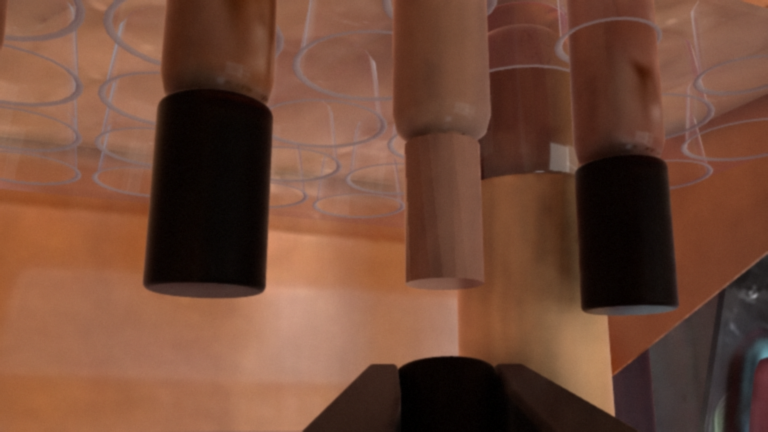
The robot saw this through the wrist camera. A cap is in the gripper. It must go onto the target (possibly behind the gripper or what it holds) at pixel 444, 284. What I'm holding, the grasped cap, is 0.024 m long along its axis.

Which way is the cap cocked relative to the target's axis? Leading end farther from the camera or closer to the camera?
Farther

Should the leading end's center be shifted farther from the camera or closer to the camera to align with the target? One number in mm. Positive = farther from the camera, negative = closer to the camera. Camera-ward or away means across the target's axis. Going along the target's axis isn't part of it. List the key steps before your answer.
Leading end at (445, 369), target at (444, 284)
Gap along the axis ≈ 11.3 mm
Pushed straight on, it lands at (444, 293)
Its miss has a component of 9.7 px farther from the camera
Scale that way ≈ 1.02 px/mm
Offset = 9.7 / 1.02 = 9.5 mm
=> -9.5
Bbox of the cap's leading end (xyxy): [396, 354, 495, 382]
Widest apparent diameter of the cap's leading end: 99 px
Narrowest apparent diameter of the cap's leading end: 28 px
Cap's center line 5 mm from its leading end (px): (447, 403)
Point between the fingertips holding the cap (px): (438, 398)
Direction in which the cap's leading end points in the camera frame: [-0.01, -0.88, 0.47]
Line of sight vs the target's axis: 81°
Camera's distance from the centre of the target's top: 10.2 cm
